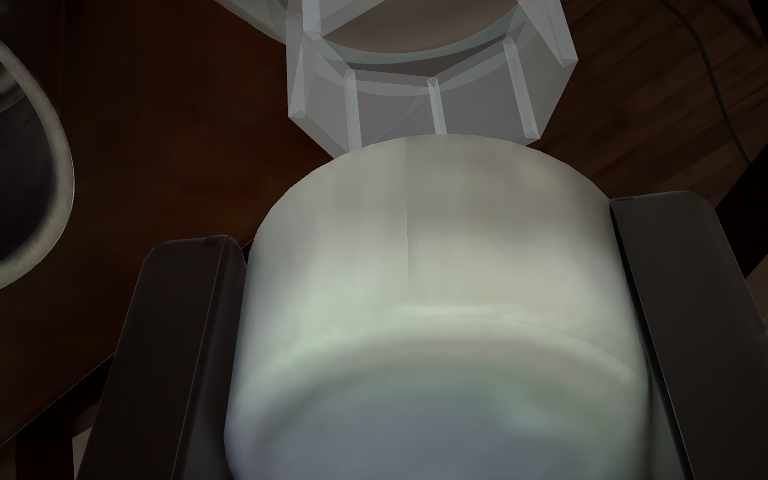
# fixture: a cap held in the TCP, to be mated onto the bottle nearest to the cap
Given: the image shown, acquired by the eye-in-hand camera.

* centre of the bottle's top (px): (429, 89)
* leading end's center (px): (439, 288)
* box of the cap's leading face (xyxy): [247, 131, 634, 406]
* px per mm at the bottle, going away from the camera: 8.6
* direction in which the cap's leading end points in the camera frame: [0.01, -0.67, 0.74]
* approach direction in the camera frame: [-0.08, -0.80, 0.60]
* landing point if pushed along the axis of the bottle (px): (417, 133)
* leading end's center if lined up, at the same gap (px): (455, 247)
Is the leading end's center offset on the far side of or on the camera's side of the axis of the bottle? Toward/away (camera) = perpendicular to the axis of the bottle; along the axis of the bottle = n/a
far side
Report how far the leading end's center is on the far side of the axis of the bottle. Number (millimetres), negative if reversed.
5
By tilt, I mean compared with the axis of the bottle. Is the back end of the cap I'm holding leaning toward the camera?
Yes.
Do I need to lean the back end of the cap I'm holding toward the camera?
No.
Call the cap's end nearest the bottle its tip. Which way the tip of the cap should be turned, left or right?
It should be turned to the left.
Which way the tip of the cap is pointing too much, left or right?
It points too much to the right.
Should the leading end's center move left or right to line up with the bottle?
right
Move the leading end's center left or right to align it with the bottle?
right
